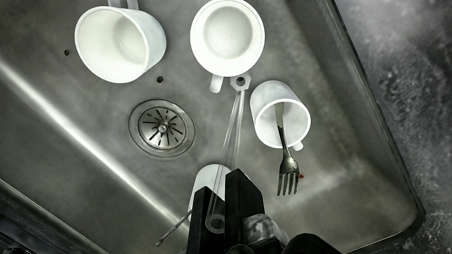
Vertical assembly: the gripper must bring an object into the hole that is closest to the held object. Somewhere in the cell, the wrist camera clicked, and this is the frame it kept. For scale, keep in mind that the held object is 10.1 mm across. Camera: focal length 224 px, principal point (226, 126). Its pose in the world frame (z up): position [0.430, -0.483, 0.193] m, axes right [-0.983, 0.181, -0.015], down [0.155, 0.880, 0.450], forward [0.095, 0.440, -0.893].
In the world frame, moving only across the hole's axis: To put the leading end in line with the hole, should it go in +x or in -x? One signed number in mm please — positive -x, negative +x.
1.9
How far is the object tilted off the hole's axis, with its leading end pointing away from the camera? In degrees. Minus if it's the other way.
4.6
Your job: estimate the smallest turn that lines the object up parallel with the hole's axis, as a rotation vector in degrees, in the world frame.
[-5, -4, 0]
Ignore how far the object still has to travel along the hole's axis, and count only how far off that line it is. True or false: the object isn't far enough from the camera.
False
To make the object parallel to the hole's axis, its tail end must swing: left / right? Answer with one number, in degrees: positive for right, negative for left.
4.5
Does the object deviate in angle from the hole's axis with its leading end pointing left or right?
right
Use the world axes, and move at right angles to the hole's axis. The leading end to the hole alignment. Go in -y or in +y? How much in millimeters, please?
-y, 7.6 mm
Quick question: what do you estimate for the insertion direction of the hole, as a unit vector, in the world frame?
[0.00, 0.00, -1.00]
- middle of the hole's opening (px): (240, 81)
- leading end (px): (240, 93)
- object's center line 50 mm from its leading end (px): (238, 105)
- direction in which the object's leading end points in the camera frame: [0.11, -0.39, 0.92]
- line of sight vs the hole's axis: 15.5°
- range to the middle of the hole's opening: 30.3 cm
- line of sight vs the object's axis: 14.5°
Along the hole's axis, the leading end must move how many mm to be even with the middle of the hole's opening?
Can't tell exactly at this size: roughly 7 to 38 mm. A closer look would help.
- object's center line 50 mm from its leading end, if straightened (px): (243, 108)
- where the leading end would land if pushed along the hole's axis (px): (240, 87)
